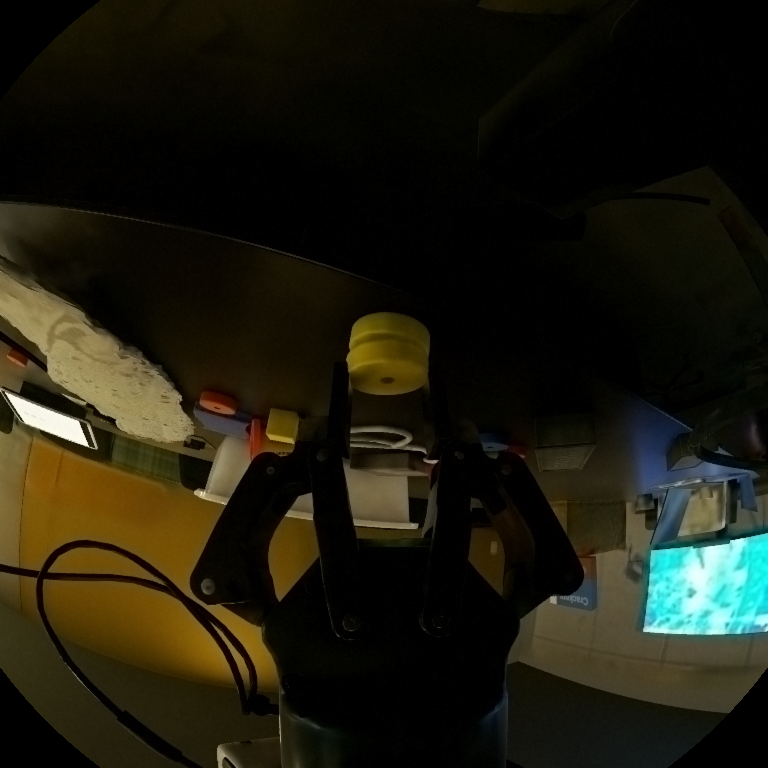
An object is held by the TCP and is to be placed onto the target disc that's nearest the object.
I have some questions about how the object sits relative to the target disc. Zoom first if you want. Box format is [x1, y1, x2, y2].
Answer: [300, 260, 460, 420]
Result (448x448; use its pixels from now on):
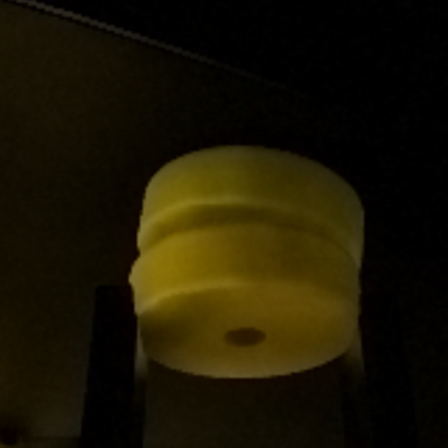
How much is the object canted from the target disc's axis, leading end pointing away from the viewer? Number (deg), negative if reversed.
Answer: +1
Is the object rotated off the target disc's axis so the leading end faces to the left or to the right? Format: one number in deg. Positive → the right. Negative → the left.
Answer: -7
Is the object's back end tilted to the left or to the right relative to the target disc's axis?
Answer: Right
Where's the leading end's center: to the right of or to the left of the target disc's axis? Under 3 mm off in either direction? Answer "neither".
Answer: neither
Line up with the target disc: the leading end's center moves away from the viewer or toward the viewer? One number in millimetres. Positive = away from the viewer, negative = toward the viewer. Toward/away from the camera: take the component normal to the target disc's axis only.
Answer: +0.1
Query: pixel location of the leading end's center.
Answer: [244, 275]
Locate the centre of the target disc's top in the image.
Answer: [248, 262]
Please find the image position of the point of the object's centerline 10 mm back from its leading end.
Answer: [245, 332]
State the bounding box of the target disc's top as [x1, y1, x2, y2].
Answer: [137, 203, 360, 310]
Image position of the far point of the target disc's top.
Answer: [242, 309]
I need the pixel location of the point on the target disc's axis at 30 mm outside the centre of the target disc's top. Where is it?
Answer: [228, 442]
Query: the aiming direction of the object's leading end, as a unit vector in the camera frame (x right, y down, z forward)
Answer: [-0.02, -0.92, 0.40]
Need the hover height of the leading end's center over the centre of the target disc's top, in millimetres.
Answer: 2.4
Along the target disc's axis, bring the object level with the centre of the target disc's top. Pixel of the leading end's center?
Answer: [245, 262]
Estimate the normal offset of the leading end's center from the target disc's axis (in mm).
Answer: 0.5
